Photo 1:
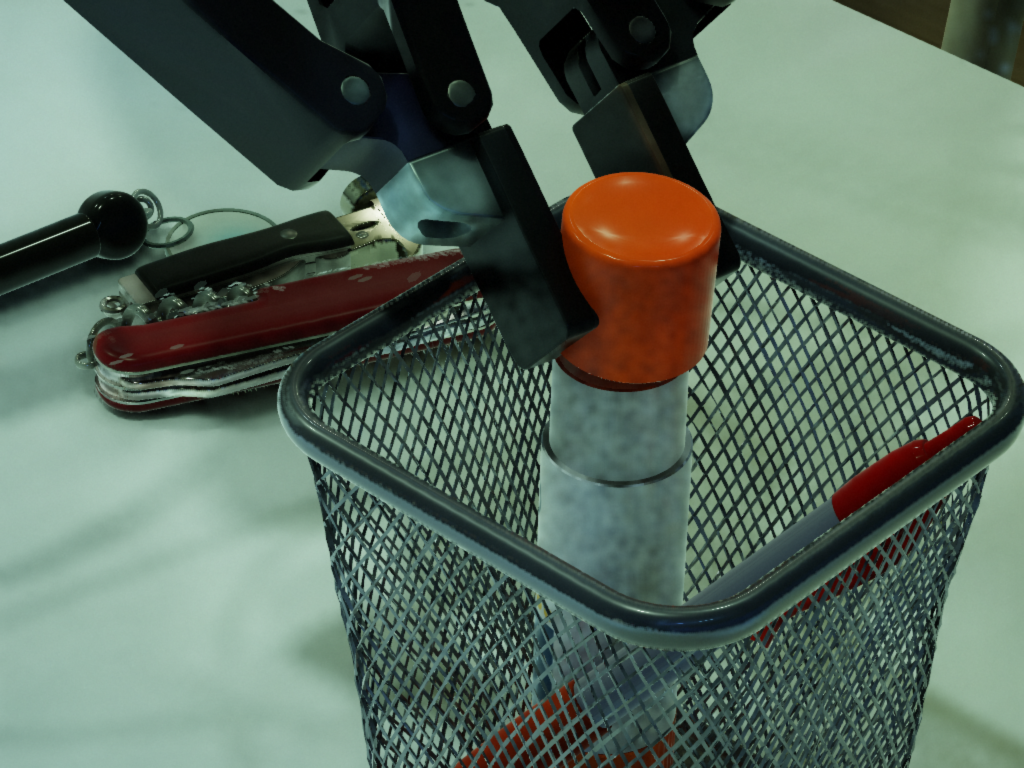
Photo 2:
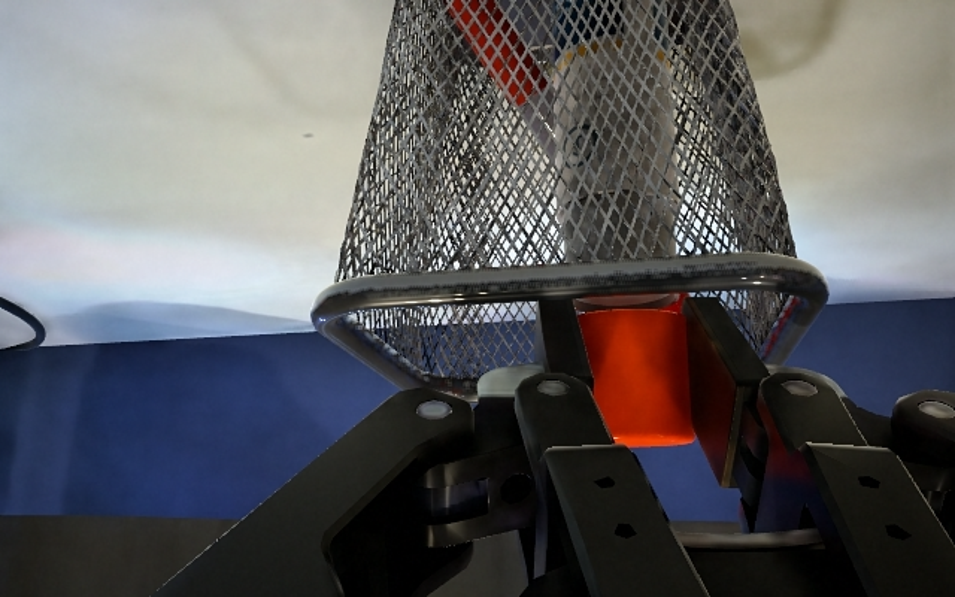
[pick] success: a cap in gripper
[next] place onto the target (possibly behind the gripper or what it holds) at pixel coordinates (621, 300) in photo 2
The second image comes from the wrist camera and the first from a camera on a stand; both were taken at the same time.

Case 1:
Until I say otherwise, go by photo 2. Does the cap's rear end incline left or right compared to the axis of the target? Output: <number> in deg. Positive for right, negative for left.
0
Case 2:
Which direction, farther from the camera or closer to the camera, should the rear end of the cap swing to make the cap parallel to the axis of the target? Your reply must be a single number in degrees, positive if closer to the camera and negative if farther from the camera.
4
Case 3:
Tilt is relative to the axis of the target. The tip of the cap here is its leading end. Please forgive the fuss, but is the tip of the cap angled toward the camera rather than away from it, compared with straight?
Yes
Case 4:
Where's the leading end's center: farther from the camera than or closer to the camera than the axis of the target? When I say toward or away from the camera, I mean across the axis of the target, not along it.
farther
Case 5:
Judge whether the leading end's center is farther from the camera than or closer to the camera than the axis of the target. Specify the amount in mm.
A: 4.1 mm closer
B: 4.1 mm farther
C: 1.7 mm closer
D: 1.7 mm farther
D
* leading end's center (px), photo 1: (629, 334)
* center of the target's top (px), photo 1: (621, 350)
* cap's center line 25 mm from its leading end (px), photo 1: (642, 217)
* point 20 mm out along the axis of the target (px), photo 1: (626, 254)
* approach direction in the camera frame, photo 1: [-0.02, 0.81, 0.59]
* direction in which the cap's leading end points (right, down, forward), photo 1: [-0.07, 0.78, 0.63]
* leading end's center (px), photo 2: (622, 322)
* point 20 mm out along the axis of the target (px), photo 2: (626, 394)
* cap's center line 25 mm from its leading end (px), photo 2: (627, 442)
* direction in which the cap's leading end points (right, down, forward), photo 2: [0.00, -0.97, 0.23]
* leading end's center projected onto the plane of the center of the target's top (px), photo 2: (621, 302)
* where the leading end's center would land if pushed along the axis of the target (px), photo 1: (628, 355)
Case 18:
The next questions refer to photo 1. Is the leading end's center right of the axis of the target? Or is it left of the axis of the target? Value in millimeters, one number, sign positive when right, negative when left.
1.2
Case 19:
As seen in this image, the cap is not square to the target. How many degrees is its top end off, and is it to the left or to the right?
3 degrees, to the right
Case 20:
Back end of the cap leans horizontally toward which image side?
Right
